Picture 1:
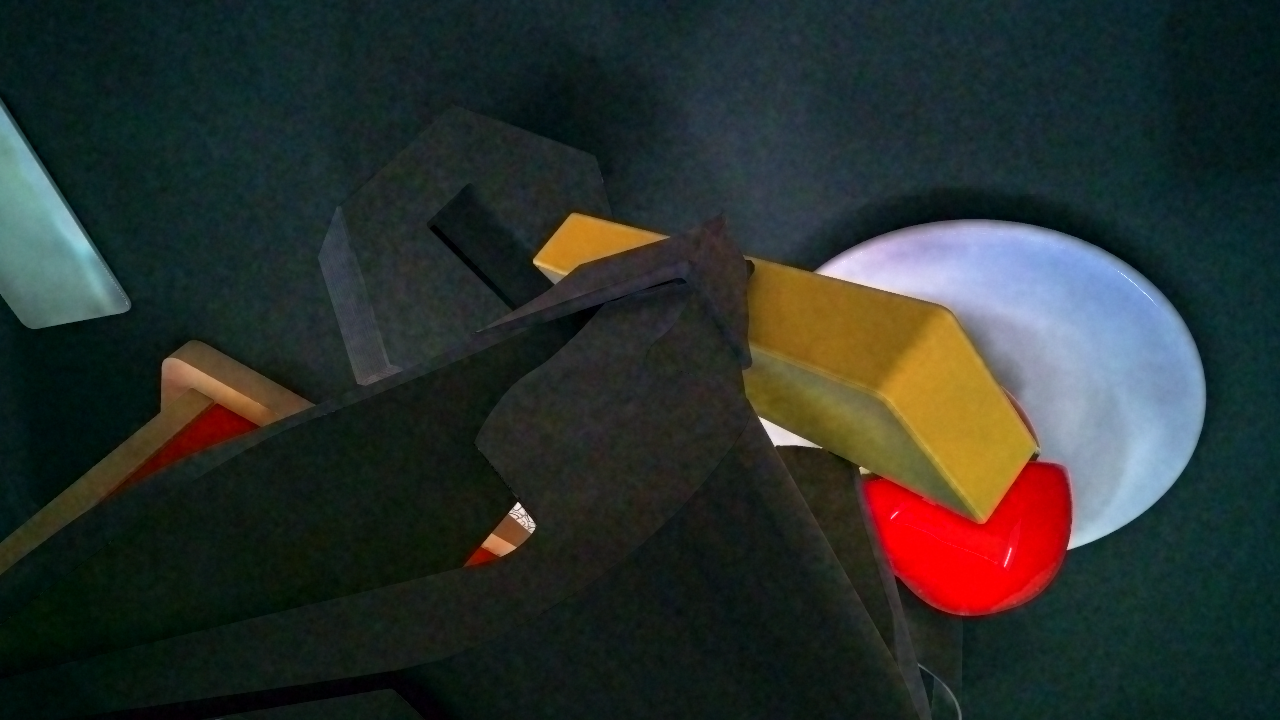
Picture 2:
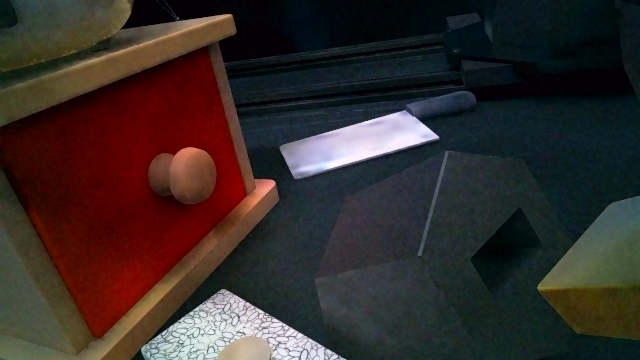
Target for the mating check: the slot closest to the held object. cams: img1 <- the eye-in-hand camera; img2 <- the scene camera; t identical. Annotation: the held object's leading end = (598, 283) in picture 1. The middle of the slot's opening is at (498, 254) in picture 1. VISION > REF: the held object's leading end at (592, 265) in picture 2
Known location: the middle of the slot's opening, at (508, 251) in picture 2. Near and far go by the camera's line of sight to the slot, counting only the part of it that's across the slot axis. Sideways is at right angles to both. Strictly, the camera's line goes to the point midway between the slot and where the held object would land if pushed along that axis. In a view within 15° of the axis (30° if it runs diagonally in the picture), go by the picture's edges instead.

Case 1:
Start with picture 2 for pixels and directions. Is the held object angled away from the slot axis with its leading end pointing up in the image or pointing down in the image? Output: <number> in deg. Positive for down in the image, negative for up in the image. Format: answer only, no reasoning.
-1
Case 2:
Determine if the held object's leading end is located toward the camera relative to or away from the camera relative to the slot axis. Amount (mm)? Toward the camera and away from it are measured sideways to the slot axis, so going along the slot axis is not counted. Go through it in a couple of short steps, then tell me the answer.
Picture 2: leading end at (592, 265), slot at (508, 251)
Picture 1: leading end at (598, 283), slot at (498, 254)
Let g be the gap along the axis, d the offset away from picture 2's camera, and s the offset downward in picture 2
s ≈ 5.8 mm
In picture 2 it looks 13.9 mm out along the axis: 0.8 g + 0.6 d - 0.02 s = 13.9
In picture 1 it looks 14.1 mm across the axis (down is positive): -0.95 d + 0.32 s = 14.1
Solving: g = 27.2 mm, d = -12.9 mm
Answer: toward, 12.9 mm
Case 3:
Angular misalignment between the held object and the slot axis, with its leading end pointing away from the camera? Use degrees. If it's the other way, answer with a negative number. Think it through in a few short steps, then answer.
If it were straight, the held object would be seen about 61° from end-on
It's seen about 39° from end-on
Its rear end leans 61 - 39 = 22° toward the camera, so its leading end points away from the camera
Answer: +22
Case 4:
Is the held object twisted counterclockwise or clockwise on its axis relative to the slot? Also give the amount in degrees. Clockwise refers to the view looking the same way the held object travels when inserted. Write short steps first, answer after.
Across its leading end, its midline runs from (572, 244) to (613, 287)
Matched to the slot, that would run from (574, 242) to (611, 289)
So it's rolled about 7° counterclockwise
Answer: counterclockwise, 7°
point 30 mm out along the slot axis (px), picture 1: (547, 217)
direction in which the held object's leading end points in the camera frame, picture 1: [-0.52, -0.26, 0.81]
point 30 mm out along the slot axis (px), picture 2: (631, 228)
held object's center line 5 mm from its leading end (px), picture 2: (612, 263)
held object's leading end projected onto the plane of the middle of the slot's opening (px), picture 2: (480, 280)
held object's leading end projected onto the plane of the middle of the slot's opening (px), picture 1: (547, 306)
